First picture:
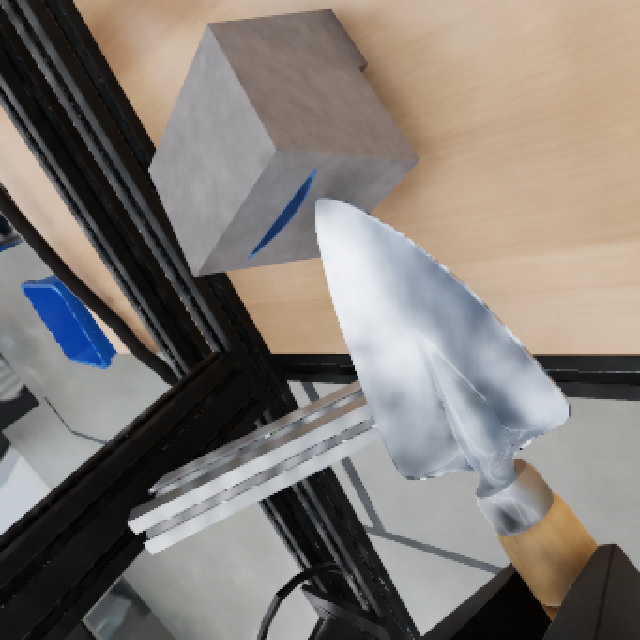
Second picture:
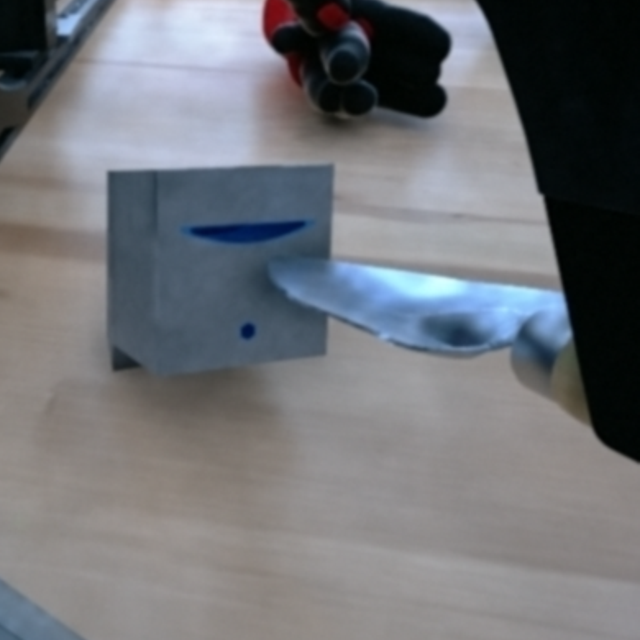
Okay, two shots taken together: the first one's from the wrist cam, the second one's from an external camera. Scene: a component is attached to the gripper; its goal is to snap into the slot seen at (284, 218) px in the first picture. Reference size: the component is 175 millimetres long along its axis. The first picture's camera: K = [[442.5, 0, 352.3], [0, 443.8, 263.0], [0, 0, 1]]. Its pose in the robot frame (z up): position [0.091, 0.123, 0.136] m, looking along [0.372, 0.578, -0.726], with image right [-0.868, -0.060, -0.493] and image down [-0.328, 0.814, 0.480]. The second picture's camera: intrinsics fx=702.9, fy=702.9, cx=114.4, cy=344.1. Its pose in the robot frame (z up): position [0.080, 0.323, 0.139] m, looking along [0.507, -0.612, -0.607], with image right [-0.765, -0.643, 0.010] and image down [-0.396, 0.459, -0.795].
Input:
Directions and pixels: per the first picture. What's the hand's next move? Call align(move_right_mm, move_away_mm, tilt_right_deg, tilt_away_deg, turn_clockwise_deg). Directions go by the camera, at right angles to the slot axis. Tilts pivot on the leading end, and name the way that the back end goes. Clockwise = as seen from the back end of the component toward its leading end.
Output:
align(-10.0, 0.8, -6, -4, 0)
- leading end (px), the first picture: [317, 199]
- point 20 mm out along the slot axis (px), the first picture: [318, 283]
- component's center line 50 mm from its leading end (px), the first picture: [432, 362]
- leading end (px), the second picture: [276, 256]
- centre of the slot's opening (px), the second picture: [249, 233]
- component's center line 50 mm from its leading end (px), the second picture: [414, 315]
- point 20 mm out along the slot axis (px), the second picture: [292, 240]
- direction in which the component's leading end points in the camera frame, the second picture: [-0.33, -0.34, 0.88]
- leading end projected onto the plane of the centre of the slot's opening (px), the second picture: [276, 256]
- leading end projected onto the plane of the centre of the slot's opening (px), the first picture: [317, 199]
